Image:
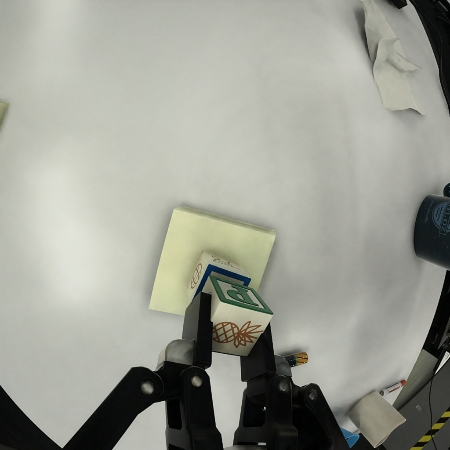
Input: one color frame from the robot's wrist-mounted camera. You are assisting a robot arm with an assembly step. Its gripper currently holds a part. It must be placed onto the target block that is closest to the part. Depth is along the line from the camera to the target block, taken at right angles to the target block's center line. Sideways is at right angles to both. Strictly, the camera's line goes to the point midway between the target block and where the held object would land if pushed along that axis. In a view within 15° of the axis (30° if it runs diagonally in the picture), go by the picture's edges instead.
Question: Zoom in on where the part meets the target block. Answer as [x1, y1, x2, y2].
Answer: [120, 240, 240, 360]
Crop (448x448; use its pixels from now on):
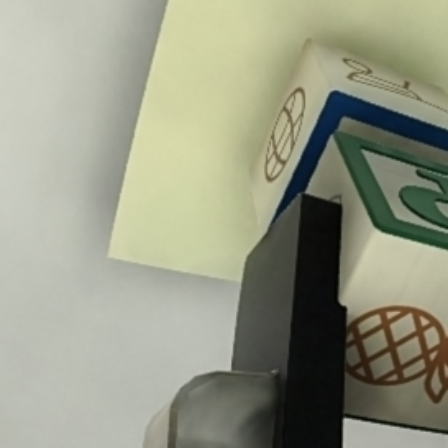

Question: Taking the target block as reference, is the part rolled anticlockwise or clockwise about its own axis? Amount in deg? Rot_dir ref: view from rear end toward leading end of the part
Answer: Clockwise, 0.1°

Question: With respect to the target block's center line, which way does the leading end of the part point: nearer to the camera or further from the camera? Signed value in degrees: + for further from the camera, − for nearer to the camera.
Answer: -0.5

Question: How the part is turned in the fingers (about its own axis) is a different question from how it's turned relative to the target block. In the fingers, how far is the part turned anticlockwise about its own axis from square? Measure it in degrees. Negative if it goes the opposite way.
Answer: -0.1

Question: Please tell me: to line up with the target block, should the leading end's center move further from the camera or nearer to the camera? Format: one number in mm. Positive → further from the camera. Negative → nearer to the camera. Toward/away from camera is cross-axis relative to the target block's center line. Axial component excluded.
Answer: -3.0

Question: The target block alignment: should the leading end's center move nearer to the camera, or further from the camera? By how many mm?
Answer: Nearer, 3.0 mm
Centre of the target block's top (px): [378, 196]
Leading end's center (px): [381, 235]
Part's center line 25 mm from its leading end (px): [423, 326]
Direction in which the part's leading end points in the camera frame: [-0.24, -0.19, 0.95]

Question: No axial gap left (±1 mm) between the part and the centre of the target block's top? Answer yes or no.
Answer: No
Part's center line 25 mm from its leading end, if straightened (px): [422, 325]
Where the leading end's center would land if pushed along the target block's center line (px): [372, 216]
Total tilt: 0.6°
